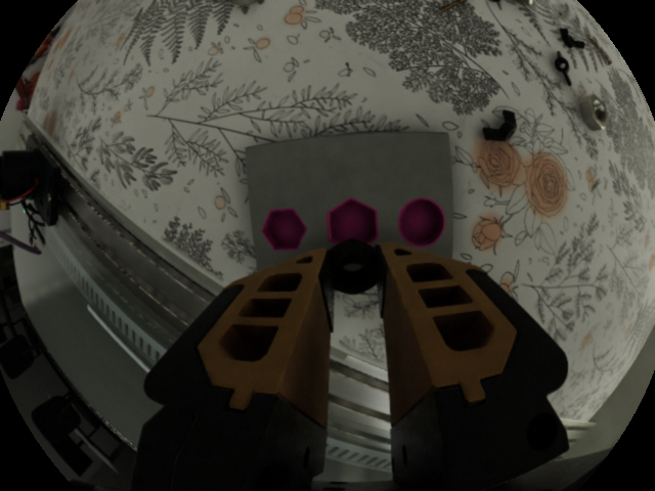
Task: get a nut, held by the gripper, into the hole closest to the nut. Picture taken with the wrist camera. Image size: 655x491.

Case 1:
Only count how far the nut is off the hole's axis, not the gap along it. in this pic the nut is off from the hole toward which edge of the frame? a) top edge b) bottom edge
b
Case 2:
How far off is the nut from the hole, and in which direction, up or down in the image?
10.4 mm down
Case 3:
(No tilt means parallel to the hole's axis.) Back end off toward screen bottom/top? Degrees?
Toward screen bottom, 21.4°
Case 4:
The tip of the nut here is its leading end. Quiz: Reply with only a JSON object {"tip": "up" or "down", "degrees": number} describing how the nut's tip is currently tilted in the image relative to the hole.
{"tip": "up", "degrees": 21.4}
